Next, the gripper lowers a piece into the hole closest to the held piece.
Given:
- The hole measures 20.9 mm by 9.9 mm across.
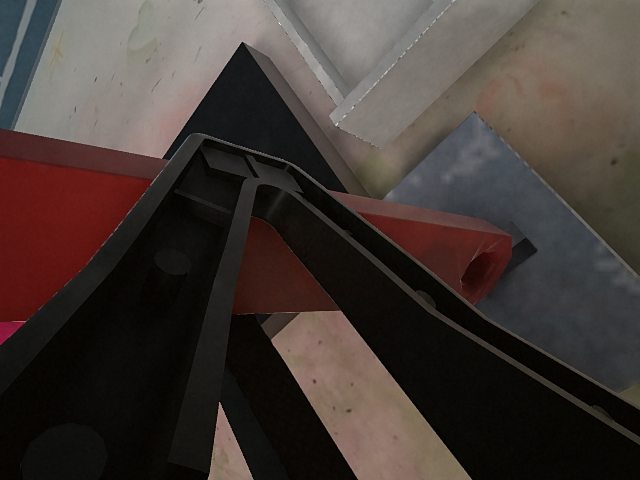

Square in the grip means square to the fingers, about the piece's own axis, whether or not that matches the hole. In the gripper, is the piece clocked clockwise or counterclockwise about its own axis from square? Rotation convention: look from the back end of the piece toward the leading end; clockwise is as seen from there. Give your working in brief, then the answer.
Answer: Across its leading end, its midline runs from (476, 285) to (500, 241)
Square in the fingers, that would run from (471, 281) to (505, 245)
So it's rolled about 15° counterclockwise
=> counterclockwise
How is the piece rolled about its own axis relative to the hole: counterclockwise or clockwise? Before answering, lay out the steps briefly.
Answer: Across its leading end, its midline runs from (476, 285) to (500, 241)
Matched to the hole, that would run from (470, 279) to (507, 247)
So it's rolled about 20° counterclockwise
=> counterclockwise
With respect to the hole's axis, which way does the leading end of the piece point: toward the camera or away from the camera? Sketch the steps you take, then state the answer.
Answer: Leading end at (488, 263)
50 mm back along its center line: (339, 252)
If it were straight, that would be at (396, 251)
The difference has a component of 60.3 px away from the camera
At about 4.97 px/mm, that's 60.3 / 4.97 = 12.1 mm
Its back end leans asin(12.1 / 50) = 14° that way, so its leading end points toward the camera
=> toward
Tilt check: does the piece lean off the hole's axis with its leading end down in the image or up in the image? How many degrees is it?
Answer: up, 2°
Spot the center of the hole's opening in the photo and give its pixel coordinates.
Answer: (490, 261)
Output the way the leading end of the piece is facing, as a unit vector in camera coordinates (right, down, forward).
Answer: [0.78, 0.07, 0.62]
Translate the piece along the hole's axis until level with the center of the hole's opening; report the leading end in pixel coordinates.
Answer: (490, 264)
